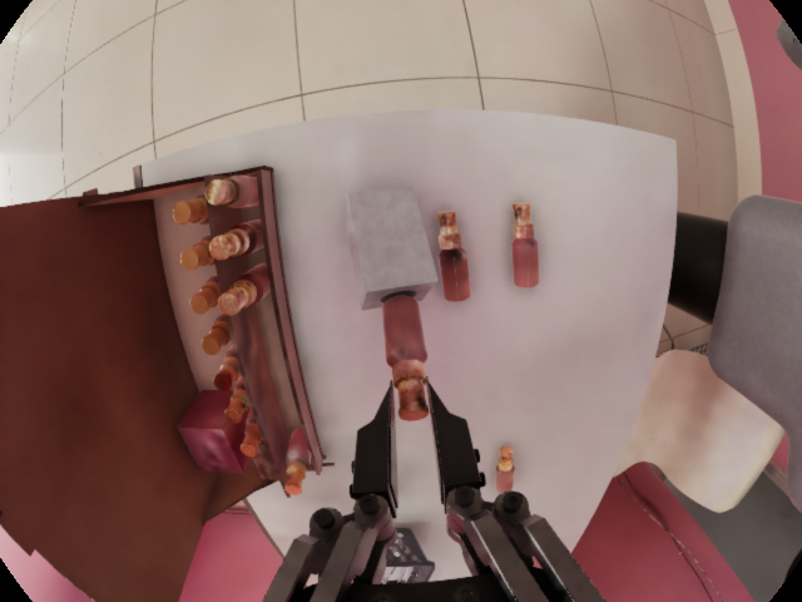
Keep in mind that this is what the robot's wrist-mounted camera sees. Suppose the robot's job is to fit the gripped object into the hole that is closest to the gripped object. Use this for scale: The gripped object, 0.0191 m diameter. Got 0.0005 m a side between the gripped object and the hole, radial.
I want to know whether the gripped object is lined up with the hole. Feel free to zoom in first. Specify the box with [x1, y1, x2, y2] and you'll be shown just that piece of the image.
[330, 240, 510, 420]
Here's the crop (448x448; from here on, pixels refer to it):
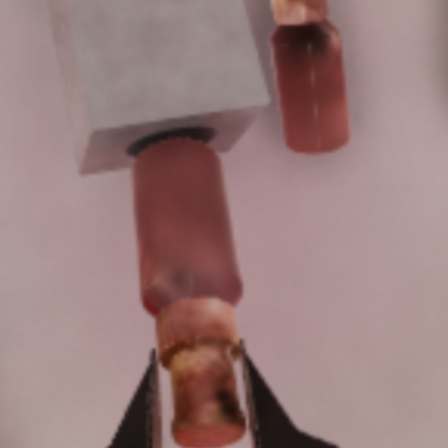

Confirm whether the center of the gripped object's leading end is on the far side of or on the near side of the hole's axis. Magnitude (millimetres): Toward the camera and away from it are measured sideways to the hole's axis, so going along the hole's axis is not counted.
Unclear from this view: somewhere between 13.0 mm to the near side and 2.0 mm to the near side. I'd look again from closer, or from another side.

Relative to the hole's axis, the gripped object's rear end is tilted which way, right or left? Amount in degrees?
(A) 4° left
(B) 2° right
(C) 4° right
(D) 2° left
A

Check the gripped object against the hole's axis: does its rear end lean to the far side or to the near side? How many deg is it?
Near side, 27°

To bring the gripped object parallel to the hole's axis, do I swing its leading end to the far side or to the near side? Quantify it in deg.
Near side, 27°

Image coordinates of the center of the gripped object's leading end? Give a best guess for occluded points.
[175, 164]

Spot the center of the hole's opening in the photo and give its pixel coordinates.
[171, 142]

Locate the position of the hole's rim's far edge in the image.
[173, 154]

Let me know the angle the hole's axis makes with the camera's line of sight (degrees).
75°

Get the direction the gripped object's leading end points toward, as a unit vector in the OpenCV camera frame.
[-0.10, -0.75, 0.65]

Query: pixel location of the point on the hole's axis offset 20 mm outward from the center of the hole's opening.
[191, 233]

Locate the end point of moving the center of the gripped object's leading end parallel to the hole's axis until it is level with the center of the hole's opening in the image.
[169, 137]

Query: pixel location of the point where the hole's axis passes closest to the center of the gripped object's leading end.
[177, 169]
